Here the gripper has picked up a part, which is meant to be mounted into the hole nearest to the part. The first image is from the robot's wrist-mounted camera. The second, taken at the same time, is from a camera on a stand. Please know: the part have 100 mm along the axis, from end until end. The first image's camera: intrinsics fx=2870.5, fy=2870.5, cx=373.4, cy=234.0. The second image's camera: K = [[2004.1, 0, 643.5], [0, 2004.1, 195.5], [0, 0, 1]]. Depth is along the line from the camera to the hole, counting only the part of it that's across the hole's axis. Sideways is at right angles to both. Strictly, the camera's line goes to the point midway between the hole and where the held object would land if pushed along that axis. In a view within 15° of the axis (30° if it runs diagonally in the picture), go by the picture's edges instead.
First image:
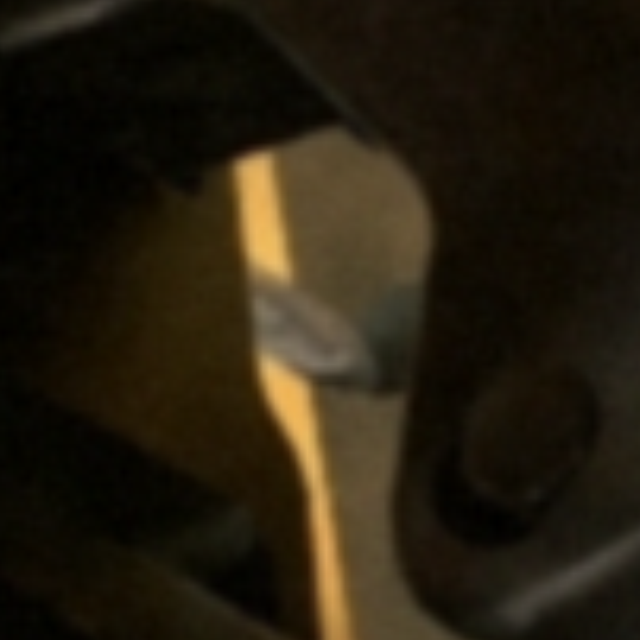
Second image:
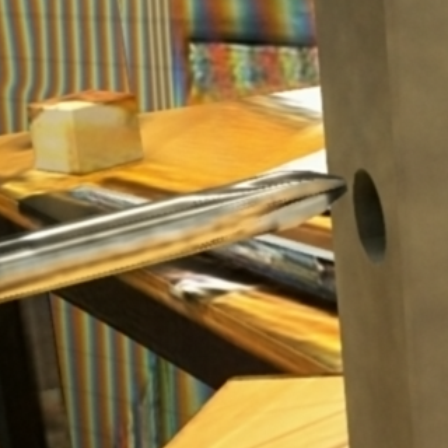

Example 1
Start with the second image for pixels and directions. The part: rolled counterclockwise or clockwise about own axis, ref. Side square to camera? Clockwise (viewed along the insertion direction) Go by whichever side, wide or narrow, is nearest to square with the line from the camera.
clockwise

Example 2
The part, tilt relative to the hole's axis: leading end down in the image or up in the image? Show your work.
Leading end at [345, 184]
30 mm back along its center line: [38, 261]
If it were straight, that would be at [34, 239]
The difference has a component of 22.3 px down in the image
At about 10.83 px/mm, that's 22.3 / 10.83 = 2.1 mm
Its rear end leans asin(2.1 / 30) = 4° that way, so its leading end points up in the image
Final answer: up

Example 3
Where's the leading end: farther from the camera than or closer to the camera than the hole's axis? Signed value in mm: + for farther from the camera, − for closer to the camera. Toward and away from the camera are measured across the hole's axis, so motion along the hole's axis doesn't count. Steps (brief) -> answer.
The second image: leading end at [345, 184], hole at [369, 217]
The first image: leading end at [372, 380], hole at [395, 339]
Let g be the gap along the axis, d the offset away from the second image's camera, and s the offset downward in the second image
s ≈ -3.7 mm
In the second image it looks 1.7 mm out along the axis: 0.96 g + 0.28 d = 1.7
In the first image it looks 3.8 mm across the axis (down is positive): -0.95 d - 0.32 s = 3.8
Solving: g = 2.6 mm, d = -2.8 mm
Final answer: -2.8
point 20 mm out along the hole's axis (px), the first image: [240, 249]
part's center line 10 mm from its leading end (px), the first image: [294, 330]
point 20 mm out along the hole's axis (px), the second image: [170, 254]
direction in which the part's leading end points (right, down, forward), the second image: [0.89, -0.24, 0.39]
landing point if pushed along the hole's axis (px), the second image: [370, 179]
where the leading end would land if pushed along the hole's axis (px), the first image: [391, 391]
